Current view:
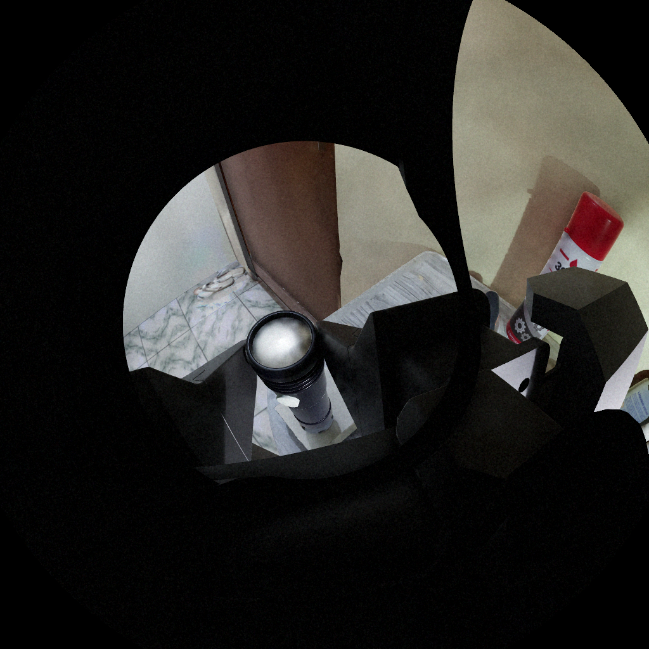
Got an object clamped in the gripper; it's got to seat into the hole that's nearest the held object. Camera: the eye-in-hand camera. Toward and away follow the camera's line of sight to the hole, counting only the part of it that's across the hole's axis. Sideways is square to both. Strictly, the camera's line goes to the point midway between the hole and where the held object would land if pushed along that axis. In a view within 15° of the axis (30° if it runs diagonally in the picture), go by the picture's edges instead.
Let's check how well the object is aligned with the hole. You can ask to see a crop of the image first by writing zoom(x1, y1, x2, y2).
zoom(260, 360, 370, 470)
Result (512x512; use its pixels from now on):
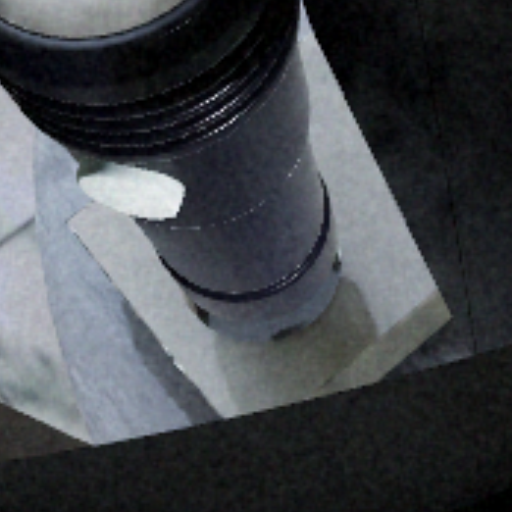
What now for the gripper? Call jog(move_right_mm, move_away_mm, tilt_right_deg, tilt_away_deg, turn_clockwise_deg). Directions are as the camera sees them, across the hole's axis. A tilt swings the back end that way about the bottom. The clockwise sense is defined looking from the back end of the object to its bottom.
jog(-0.6, 2.4, 1, 0, 0)
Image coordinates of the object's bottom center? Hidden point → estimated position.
(252, 241)
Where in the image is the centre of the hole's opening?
(257, 262)
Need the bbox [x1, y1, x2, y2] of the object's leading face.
[168, 163, 337, 323]
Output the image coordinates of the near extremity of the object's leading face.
(285, 316)
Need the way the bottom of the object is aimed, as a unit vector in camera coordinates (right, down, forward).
[0.09, 0.58, 0.81]
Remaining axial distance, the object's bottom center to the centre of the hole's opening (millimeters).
21 mm
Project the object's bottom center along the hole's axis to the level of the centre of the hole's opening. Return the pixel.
(266, 272)
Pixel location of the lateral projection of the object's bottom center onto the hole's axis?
(243, 230)
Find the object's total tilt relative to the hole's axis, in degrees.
0.8
